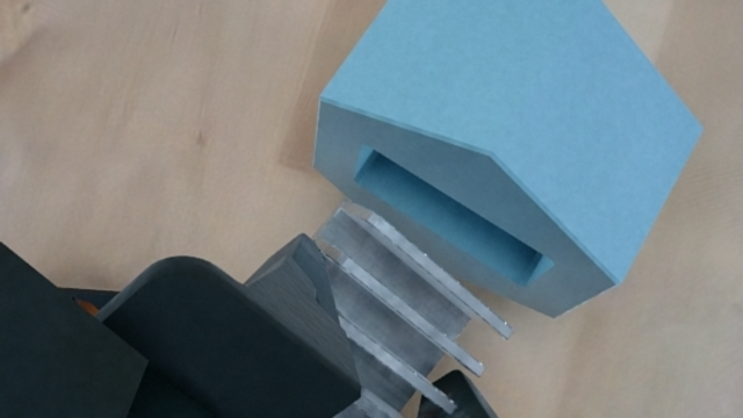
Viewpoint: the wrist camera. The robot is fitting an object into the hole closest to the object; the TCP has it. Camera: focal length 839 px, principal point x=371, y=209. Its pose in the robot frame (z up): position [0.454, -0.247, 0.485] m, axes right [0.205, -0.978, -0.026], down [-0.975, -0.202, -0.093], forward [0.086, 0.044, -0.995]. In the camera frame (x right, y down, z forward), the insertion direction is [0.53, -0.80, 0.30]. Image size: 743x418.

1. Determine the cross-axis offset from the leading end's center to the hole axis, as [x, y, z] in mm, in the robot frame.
[3.4, 0.6, 12.1]

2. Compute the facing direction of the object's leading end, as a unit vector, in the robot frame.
[0.90, -0.44, -0.04]

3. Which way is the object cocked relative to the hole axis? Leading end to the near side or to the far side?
Near side

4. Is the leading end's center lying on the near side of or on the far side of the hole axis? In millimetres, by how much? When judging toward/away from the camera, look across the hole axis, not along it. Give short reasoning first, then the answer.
Leading end at x=428, y=263, hole at x=447, y=219
Gap along the axis ≈ 6.3 mm
Pushed straight in, it lands at x=443, y=239
Its miss has a component of 19.5 px to the far side
Scale that way ≈ 1.55 px/mm
Offset = 19.5 / 1.55 = 12.6 mm
Answer: Far side, 12.6 mm

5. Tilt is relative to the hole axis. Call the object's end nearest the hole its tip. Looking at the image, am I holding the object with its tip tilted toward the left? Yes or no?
No

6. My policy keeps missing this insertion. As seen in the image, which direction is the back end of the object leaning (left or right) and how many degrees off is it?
Left, 6 degrees

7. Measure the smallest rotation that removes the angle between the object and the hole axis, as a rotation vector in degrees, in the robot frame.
[5, 10, 6]

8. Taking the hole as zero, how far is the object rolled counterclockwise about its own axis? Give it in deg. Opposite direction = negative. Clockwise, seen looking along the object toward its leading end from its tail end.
-26

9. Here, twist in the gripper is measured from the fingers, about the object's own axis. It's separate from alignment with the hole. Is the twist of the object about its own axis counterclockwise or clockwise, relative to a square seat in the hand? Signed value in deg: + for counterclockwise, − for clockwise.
-1

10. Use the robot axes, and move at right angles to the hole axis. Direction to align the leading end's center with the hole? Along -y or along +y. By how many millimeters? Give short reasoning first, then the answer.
Move right ≈ -1.5 mm, along [-0.35, -0.94, 0.02]
Move to the far side ≈ -12.5 mm, along [-0.23, 0.07, -0.97]
y: -1.5 × -0.94 + -12.5 × 0.07 = 0.5 mm
Answer: +y, 0.5 mm

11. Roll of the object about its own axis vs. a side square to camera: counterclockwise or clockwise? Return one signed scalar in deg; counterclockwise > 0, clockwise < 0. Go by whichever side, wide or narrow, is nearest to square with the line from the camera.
-27

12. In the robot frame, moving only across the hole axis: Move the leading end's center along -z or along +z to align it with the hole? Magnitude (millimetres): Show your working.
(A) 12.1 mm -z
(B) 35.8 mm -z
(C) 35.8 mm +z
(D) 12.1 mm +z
Move right ≈ -1.5 mm, along [-0.35, -0.94, 0.02]
Move to the far side ≈ -12.5 mm, along [-0.23, 0.07, -0.97]
z: -1.5 × 0.02 + -12.5 × -0.97 = 12.1 mm
Answer: D

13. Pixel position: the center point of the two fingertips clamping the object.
x=378, y=314

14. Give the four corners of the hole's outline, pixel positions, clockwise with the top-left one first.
x=362, y=142, x=557, y=263, x=523, y=288, x=352, y=181

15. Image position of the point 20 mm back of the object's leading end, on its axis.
x=370, y=338
